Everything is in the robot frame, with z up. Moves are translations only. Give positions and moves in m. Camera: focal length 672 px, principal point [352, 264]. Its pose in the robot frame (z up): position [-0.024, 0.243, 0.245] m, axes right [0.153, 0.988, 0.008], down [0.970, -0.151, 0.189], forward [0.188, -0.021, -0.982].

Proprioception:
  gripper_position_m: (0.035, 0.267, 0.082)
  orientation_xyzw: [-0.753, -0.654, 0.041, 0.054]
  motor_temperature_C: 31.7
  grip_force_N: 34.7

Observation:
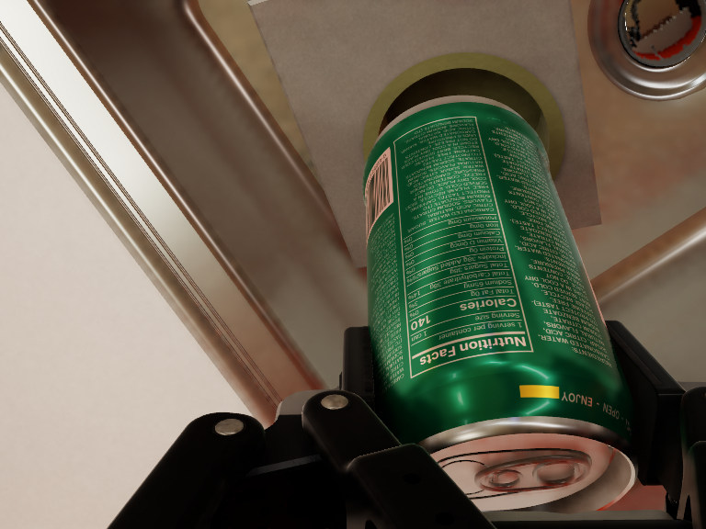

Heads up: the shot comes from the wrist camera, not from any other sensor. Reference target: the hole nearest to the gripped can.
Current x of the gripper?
0.035

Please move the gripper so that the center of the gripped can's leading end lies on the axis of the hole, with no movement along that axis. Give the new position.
(0.047, 0.269, 0.077)

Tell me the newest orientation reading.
[-0.753, -0.654, 0.041, 0.054]
